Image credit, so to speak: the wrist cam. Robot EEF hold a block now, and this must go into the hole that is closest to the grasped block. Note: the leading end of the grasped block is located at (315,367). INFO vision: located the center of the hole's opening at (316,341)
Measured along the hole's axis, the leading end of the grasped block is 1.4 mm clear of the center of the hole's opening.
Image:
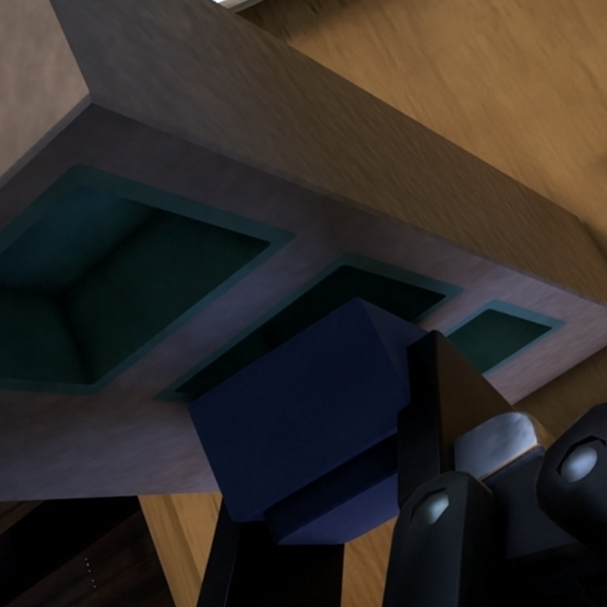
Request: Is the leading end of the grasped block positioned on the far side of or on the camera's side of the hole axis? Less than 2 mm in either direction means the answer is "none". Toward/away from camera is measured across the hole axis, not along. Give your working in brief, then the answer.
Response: Leading end at (315,367), hole at (316,341)
Gap along the axis ≈ 1.4 mm
Pushed straight in, it lands at (311,359)
Its miss has a component of 14.0 px away from the camera
Scale that way ≈ 2.21 px/mm
Offset = 14.0 / 2.21 = 6.3 mm
=> far side
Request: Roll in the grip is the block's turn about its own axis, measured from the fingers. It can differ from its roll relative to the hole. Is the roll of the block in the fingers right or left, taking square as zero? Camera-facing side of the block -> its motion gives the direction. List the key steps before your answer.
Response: Across its leading end, its midline runs from (237,416) to (398,315)
Square in the fingers, that would run from (242,417) to (394,313)
So it's rolled about 6° right
=> right
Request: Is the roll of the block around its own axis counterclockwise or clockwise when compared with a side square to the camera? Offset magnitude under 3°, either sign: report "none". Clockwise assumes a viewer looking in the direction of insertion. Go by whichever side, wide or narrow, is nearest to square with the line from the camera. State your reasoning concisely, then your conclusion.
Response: Across its leading end, its midline runs from (237,416) to (398,315)
Square to the camera, that would run from (224,410) to (406,324)
So it's rolled about 20° counterclockwise
=> counterclockwise
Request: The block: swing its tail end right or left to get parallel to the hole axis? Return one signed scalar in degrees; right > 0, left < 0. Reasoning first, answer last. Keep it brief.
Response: Leading end at (315,367)
20 mm back along its center line: (369,481)
If it were straight, that would be at (371,481)
The difference has a component of 1.8 px left
At about 6.69 px/mm, that's 1.8 / 6.69 = 0.3 mm
Its tail end leans asin(0.3 / 20) = 1° that way, so its leading end points right
=> 1
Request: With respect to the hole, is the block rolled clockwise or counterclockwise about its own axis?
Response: clockwise
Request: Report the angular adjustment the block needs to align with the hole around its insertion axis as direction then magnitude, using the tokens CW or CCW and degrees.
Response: CCW 7
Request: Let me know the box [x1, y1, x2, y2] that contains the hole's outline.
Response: [172, 264, 447, 402]
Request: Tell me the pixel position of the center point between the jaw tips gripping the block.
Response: (371,443)
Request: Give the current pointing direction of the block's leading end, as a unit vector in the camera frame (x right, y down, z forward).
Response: [-0.39, -0.82, 0.41]
